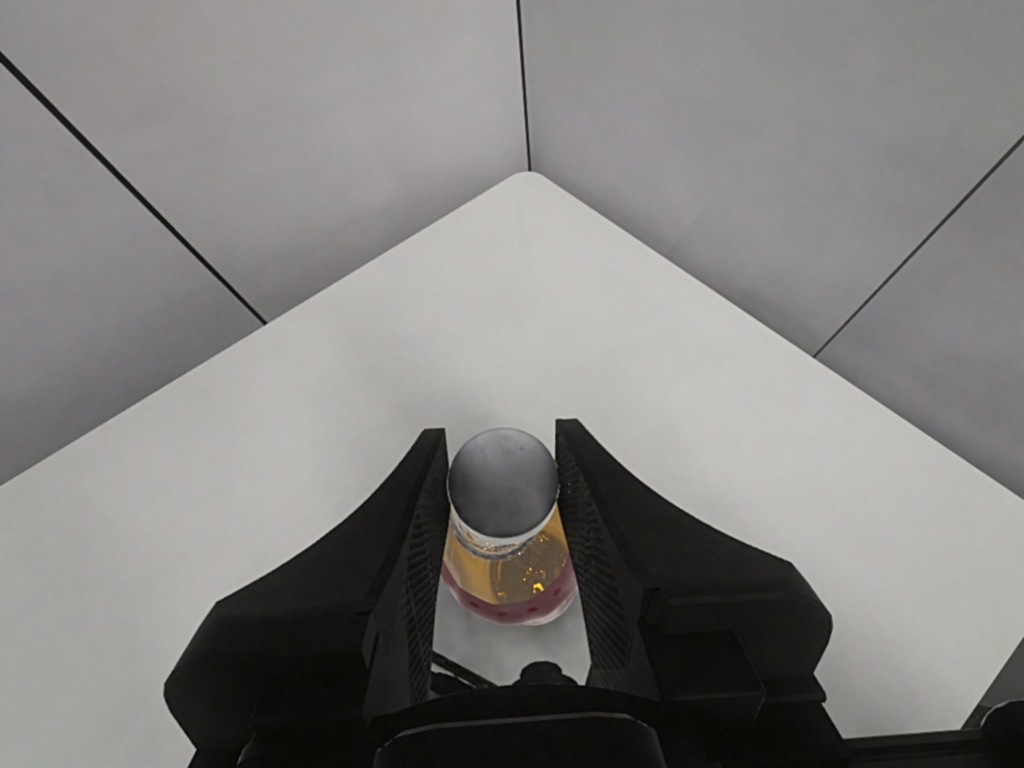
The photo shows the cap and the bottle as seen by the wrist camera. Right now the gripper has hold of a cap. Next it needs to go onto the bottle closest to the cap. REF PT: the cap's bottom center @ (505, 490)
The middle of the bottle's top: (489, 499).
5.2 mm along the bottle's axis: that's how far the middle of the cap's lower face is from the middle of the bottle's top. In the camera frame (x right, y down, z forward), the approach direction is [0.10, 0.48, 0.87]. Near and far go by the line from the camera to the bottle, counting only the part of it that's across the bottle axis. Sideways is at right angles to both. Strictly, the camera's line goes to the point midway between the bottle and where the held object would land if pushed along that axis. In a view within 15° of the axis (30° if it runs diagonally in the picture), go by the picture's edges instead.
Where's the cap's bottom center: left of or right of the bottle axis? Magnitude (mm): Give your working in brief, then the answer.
Bottom at (505, 490), bottle at (489, 499)
Gap along the axis ≈ 5.2 mm
Pushed straight on, it lands at (507, 494)
Its miss has a component of 17.8 px right
Scale that way ≈ 3.34 px/mm
Offset = 17.8 / 3.34 = 5.3 mm
Final answer: Right, 5.3 mm
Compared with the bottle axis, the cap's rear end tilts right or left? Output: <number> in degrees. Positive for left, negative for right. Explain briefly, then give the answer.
Bottom at (505, 490)
10 mm back along its center line: (503, 480)
If it were straight, that would be at (500, 480)
The difference has a component of 2.0 px right
At about 3.71 px/mm, that's 2.0 / 3.71 = 0.5 mm
Its rear end leans asin(0.5 / 10) = 3° that way, so its bottom points left
Final answer: -3
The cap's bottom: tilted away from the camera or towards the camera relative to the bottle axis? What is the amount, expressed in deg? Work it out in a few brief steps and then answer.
Bottom at (505, 490)
10 mm back along its center line: (503, 480)
If it were straight, that would be at (500, 480)
The difference has a component of 1.9 px towards the camera
At about 3.56 px/mm, that's 1.9 / 3.56 = 0.5 mm
Its rear end leans asin(0.5 / 10) = 3° that way, so its bottom points away from the camera
Final answer: Away, 3 degrees
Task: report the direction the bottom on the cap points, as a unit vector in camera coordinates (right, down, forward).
[0.03, 0.47, 0.88]
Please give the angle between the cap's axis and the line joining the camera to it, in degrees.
14 degrees
